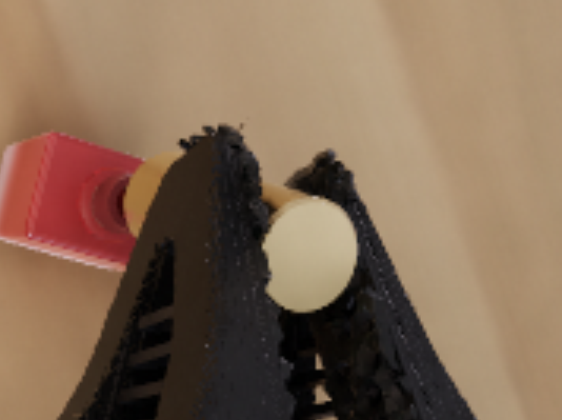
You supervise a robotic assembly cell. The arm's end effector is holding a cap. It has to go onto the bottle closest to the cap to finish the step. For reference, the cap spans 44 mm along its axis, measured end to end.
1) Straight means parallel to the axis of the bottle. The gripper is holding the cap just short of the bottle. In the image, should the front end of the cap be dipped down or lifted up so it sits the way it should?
down
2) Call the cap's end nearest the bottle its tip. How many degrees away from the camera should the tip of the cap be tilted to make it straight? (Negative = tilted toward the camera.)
-2°
